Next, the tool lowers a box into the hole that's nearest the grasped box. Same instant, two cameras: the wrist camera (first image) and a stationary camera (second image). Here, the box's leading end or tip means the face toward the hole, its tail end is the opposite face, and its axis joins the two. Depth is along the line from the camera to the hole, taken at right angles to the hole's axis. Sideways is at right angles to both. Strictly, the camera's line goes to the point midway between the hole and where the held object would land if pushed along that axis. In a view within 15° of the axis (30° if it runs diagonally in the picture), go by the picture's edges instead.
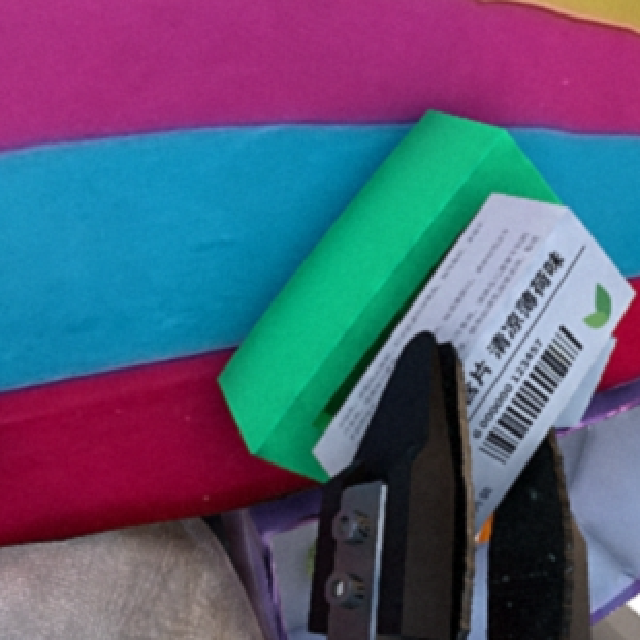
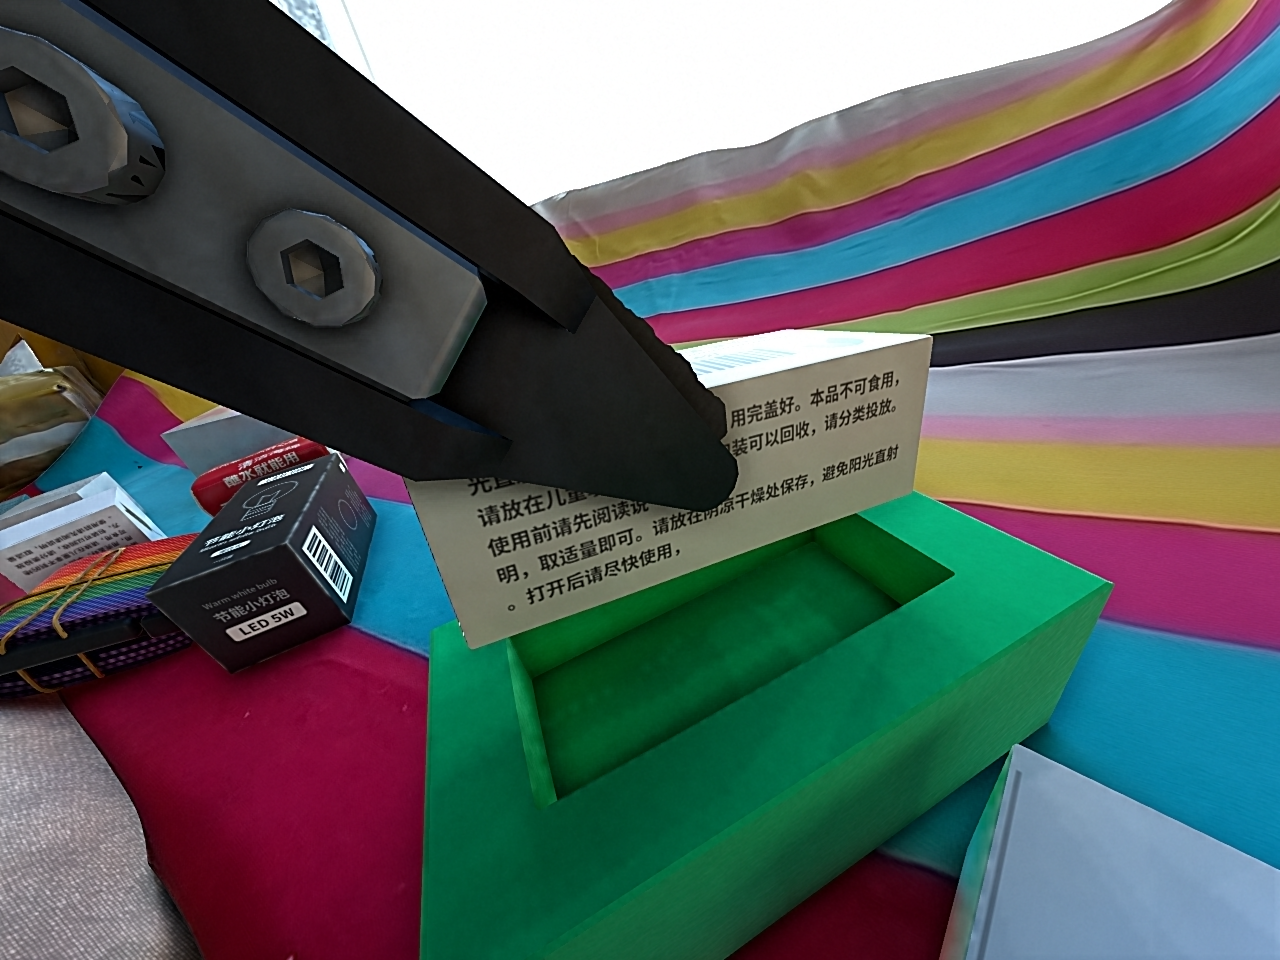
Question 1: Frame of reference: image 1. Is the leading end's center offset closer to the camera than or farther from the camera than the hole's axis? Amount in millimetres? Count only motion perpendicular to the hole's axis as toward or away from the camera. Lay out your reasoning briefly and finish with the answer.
Image 1: leading end at [446, 353], hole at [437, 341]
Image 2: leading end at [678, 516], hole at [714, 603]
Let g be the gap along the axis, d the offset away from image 1's camera, and s the offset downward in image 1
s ≈ 0.8 mm
In image 1 it looks 3.5 mm out along the axis: 0.68 g + 0.73 d = 3.5
In image 2 it looks 15.7 mm out along the axis: 0.67 g - 0.69 d - 0.26 s = 15.7
Solving: g = 14.6 mm, d = -8.8 mm
Answer: Closer, 8.8 mm

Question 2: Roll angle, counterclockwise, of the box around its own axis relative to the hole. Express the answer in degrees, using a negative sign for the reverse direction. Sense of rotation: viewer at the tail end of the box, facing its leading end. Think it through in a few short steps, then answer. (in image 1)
Across its leading end, its midline runs from [362, 476] to [529, 232]
Matched to the hole, that would run from [363, 477] to [528, 231]
So it's rolled about 1° clockwise
Answer: -1

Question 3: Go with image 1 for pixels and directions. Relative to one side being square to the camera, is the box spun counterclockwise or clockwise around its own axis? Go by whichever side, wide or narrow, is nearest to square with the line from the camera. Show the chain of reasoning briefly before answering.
Across its leading end, its midline runs from [362, 476] to [529, 232]
Square to the camera, that would run from [370, 480] to [522, 226]
So it's rolled about 4° clockwise
Answer: Clockwise

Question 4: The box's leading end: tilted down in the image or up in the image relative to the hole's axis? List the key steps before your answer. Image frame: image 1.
Leading end at [446, 353]
20 mm back along its center line: [496, 383]
If it were straight, that would be at [495, 394]
The difference has a component of 9.8 px up in the image
At about 4.6 px/mm, that's 9.8 / 4.6 = 2.1 mm
Its tail end leans asin(2.1 / 20) = 6° that way, so its leading end points down in the image
Answer: Down

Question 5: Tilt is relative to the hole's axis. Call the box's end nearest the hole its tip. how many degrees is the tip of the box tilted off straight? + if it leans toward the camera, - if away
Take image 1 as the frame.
-5°

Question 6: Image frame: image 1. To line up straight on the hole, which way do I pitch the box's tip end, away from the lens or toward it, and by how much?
Toward the lens, 5°

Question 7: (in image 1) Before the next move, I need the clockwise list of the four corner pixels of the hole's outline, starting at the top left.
[488, 197], [550, 266], [395, 464], [309, 425]

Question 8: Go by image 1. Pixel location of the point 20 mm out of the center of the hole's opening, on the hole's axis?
[479, 377]

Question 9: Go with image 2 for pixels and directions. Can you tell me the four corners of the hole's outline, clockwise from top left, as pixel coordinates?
[502, 628], [812, 487], [958, 573], [534, 815]

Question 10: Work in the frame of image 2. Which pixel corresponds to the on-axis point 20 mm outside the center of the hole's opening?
[699, 515]

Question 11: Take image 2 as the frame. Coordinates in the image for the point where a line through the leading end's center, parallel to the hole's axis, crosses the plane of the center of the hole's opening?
[690, 575]

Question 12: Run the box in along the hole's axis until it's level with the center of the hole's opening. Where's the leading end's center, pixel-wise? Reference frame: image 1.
[417, 327]

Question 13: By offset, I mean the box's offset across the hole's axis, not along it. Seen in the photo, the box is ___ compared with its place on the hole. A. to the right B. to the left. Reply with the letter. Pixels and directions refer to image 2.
B

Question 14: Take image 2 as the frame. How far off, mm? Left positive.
3.6 mm

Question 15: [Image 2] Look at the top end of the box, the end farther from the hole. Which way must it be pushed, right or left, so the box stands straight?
Left

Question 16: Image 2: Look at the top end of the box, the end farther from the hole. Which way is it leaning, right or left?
Right
